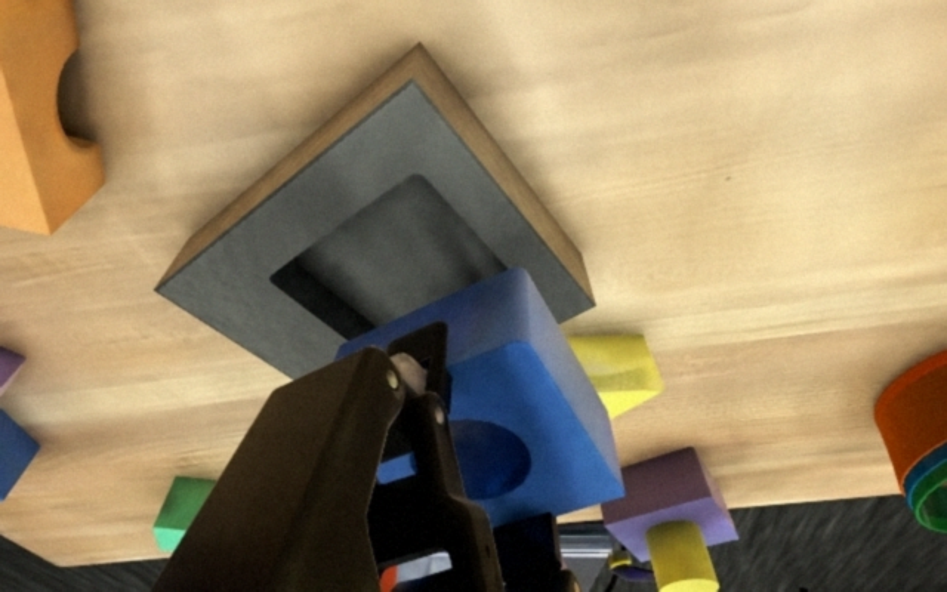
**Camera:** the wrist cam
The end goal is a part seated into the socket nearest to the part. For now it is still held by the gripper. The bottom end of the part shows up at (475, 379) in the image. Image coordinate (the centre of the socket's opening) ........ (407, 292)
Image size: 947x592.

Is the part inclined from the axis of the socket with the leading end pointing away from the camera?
yes
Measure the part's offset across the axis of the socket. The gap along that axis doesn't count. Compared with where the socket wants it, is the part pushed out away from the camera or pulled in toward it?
Pushed out
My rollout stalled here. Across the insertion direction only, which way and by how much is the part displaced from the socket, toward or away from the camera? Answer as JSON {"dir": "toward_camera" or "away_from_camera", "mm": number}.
{"dir": "away_from_camera", "mm": 11.2}
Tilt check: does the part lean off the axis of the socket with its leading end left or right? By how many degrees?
right, 4 degrees
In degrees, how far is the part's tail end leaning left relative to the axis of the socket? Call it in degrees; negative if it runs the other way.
4
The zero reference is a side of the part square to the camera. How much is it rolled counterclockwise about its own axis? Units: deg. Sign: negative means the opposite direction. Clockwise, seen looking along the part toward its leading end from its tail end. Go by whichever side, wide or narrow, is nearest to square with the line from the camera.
32
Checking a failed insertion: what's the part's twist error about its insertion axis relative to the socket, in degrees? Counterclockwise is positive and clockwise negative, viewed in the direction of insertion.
-7°
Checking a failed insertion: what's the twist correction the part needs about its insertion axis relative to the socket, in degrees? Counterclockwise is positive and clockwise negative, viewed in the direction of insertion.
7°
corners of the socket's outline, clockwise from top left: (264, 278), (417, 168), (541, 305), (400, 379)
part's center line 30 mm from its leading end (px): (471, 442)
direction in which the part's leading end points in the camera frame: [0.05, -0.55, 0.83]
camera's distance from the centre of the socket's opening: 21.1 cm
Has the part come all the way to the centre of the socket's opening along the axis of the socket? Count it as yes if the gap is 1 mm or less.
no
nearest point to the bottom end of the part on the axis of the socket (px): (399, 356)
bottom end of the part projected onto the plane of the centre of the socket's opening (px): (474, 315)
